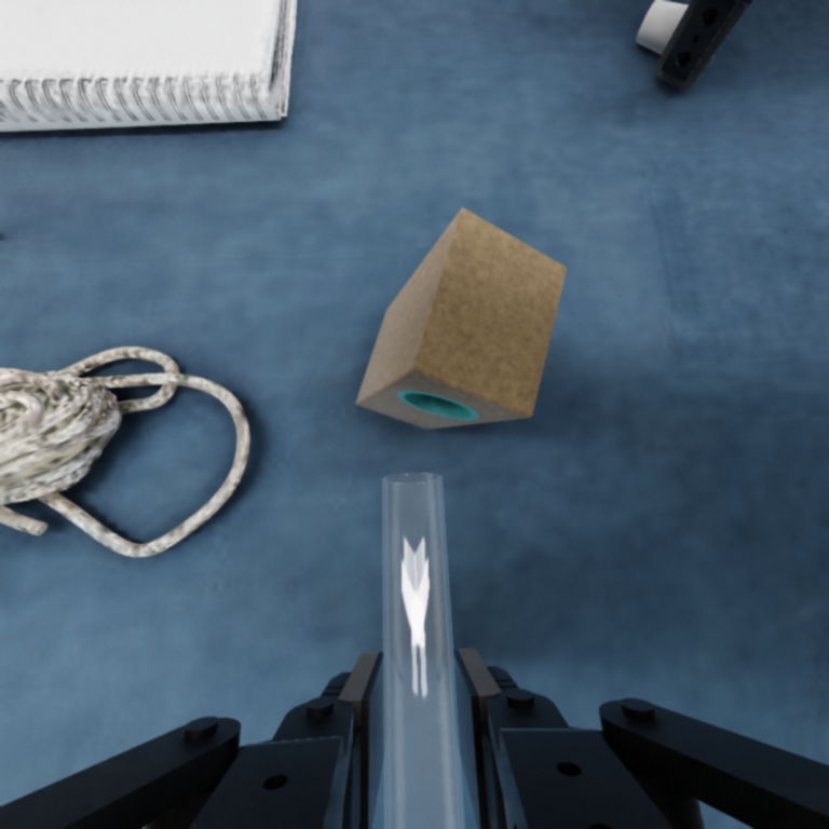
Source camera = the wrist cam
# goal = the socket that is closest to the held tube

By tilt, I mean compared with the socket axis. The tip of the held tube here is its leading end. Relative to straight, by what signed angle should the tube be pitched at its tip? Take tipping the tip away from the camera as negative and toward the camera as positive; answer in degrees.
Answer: +10°
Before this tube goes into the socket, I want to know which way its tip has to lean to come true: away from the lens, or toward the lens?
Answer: Toward the lens
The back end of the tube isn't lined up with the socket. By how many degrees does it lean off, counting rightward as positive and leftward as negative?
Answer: +18°
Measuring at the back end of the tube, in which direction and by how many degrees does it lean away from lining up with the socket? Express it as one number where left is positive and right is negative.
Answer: -18°
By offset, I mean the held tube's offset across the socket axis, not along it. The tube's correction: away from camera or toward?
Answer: Toward the camera.
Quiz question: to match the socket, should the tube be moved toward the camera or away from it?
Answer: Toward it
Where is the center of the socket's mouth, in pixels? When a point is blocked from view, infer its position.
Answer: (437, 406)
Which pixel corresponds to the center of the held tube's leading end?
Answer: (412, 477)
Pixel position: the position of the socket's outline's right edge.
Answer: (471, 416)
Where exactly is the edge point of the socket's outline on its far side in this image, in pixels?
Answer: (435, 413)
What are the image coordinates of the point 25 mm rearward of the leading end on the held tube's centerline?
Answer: (415, 560)
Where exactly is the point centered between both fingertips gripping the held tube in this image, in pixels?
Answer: (420, 701)
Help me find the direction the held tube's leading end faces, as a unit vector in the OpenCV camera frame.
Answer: [-0.04, -0.94, 0.34]
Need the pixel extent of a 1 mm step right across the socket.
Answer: 3.3
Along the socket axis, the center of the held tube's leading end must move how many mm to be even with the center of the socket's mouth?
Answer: 22.4 mm
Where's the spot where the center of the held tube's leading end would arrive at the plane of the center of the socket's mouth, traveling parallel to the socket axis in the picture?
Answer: (430, 413)
